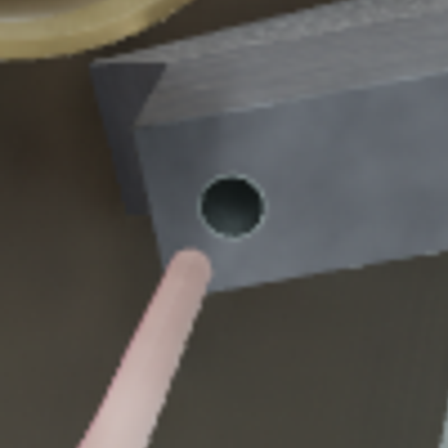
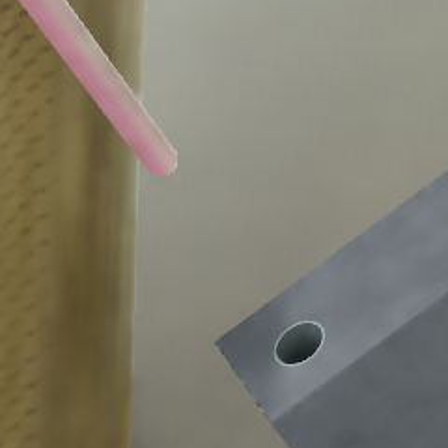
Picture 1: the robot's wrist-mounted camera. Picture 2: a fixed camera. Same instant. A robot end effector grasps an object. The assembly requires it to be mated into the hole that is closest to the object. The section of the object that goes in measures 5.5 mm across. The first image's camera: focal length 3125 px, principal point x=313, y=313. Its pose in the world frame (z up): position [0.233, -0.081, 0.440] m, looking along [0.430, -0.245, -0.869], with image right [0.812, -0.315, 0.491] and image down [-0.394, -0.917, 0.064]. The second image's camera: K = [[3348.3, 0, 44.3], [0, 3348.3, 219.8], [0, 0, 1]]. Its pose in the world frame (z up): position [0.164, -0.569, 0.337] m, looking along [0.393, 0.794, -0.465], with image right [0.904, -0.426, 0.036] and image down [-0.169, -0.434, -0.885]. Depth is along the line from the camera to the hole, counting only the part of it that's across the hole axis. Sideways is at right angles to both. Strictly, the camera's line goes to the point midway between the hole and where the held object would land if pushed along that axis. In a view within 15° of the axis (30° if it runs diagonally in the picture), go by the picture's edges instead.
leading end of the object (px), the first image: x=191, y=267
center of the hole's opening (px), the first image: x=232, y=206
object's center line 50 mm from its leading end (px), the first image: x=140, y=386
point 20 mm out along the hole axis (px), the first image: x=217, y=245
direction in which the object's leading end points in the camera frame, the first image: [0.07, -0.27, 0.96]
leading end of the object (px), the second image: x=166, y=168
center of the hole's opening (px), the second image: x=299, y=343
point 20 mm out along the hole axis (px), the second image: x=242, y=267
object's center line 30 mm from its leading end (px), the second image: x=71, y=38
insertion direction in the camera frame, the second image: [0.50, 0.62, 0.61]
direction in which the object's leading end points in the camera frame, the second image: [0.50, 0.63, 0.59]
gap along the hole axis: 42.3 mm
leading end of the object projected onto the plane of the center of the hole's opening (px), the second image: x=290, y=332
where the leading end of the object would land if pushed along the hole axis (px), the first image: x=226, y=183

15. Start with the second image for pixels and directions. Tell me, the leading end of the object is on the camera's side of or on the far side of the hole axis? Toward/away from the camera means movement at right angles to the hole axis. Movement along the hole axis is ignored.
far side

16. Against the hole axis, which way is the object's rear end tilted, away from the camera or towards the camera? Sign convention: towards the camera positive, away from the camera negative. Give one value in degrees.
-1

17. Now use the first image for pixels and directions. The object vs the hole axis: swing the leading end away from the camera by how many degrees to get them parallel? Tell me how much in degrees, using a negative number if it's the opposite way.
-1

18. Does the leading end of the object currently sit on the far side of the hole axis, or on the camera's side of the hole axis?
camera's side

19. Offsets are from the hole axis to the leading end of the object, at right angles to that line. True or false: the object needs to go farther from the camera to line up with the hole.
True
